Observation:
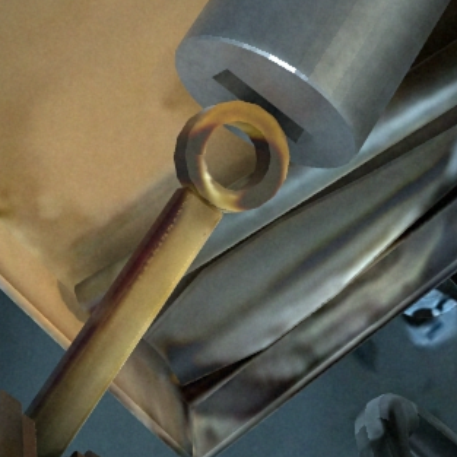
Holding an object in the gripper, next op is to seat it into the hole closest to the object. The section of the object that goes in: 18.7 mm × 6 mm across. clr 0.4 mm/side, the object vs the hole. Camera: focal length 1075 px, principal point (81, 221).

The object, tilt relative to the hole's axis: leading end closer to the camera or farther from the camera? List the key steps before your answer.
Leading end at (260, 113)
50 mm back along its center line: (99, 353)
If it were straight, that would be at (106, 355)
The difference has a component of 3.4 px farther from the camera
At about 0.85 px/mm, that's 3.4 / 0.85 = 4.0 mm
Its rear end leans asin(4.0 / 50) = 5° that way, so its leading end points closer to the camera
Answer: Closer
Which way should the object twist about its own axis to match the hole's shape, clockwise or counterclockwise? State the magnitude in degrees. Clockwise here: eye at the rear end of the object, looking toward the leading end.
Counterclockwise, 1°
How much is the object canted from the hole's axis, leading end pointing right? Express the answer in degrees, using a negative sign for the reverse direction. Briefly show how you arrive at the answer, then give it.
Leading end at (260, 113)
50 mm back along its center line: (99, 353)
If it were straight, that would be at (106, 355)
The difference has a component of 6.5 px left
At about 6.09 px/mm, that's 6.5 / 6.09 = 1.1 mm
Its rear end leans asin(1.1 / 50) = 1° that way, so its leading end points right
Answer: 1
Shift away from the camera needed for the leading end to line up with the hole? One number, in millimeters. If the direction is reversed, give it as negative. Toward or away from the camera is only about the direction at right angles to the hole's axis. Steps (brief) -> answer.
Leading end at (260, 113), hole at (262, 107)
Gap along the axis ≈ 1.1 mm
Pushed straight in, it lands at (263, 108)
Its miss has a component of 0.7 px farther from the camera
Scale that way ≈ 2.33 px/mm
Offset = 0.7 / 2.33 = 0.3 mm
Answer: -0.3
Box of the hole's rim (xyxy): [211, 68, 314, 143]
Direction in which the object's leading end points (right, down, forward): [0.56, -0.81, 0.15]
